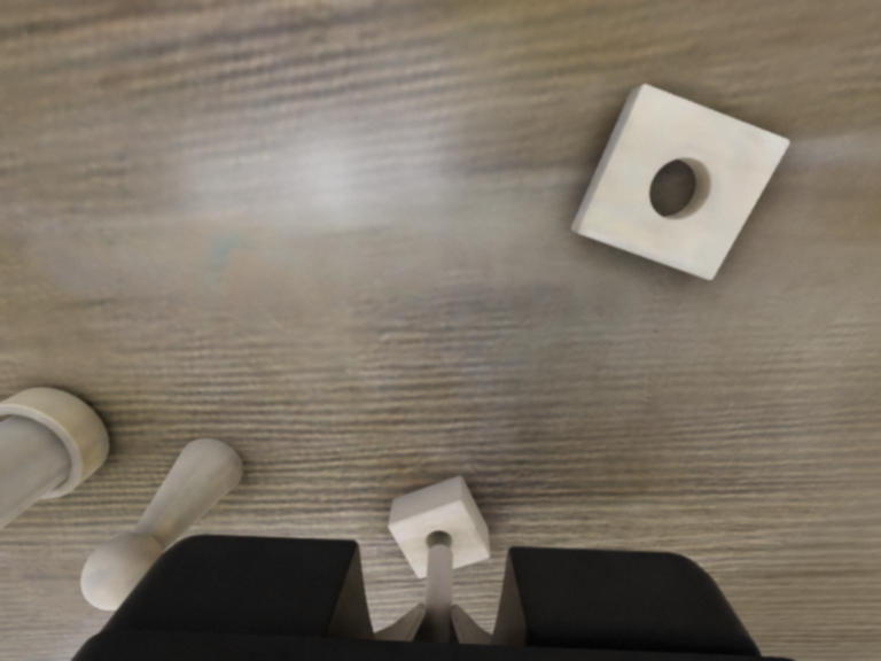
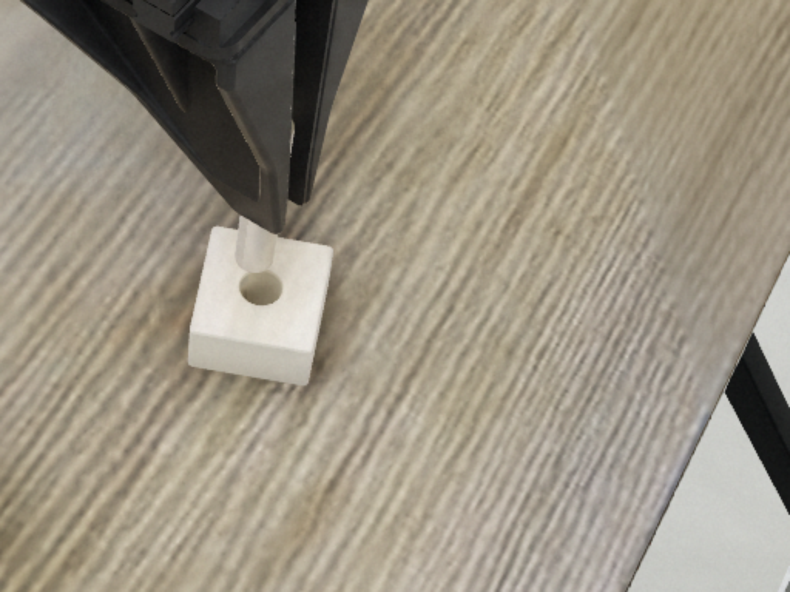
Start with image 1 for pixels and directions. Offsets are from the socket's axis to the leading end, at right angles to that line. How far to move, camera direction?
3 mm away from the camera.
